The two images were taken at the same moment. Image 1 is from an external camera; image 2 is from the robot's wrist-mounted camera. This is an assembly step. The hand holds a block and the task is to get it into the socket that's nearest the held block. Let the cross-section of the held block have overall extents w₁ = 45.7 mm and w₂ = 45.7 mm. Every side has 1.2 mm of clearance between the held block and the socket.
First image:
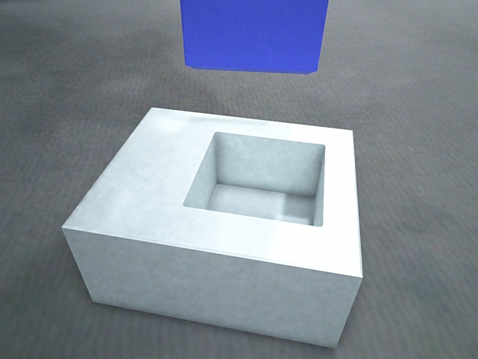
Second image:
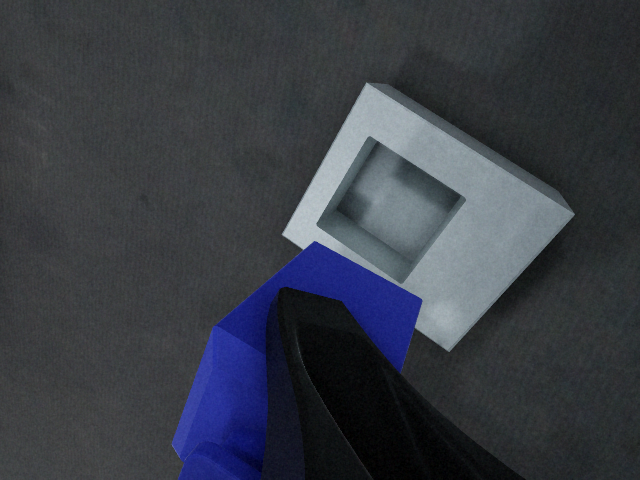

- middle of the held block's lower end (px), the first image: (253, 48)
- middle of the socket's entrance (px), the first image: (261, 172)
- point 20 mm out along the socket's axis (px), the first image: (264, 127)
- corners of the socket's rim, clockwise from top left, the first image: (215, 131), (325, 144), (322, 227), (181, 206)
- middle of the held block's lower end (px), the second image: (344, 314)
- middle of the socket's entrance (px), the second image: (386, 213)
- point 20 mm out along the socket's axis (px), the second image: (375, 225)
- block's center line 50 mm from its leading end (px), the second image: (294, 391)
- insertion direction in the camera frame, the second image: [0.34, -0.30, 0.89]
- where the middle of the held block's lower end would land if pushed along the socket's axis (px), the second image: (366, 279)
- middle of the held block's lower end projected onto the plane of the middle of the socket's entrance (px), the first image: (250, 125)
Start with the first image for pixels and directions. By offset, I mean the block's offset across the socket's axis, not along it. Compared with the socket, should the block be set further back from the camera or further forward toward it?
Further forward
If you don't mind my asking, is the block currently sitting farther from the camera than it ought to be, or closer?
farther
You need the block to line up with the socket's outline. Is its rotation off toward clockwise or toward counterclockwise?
It's off toward counterclockwise.
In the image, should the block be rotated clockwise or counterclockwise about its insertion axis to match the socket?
clockwise
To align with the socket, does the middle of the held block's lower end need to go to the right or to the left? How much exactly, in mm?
right, 6 mm
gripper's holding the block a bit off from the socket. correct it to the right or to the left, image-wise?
to the right
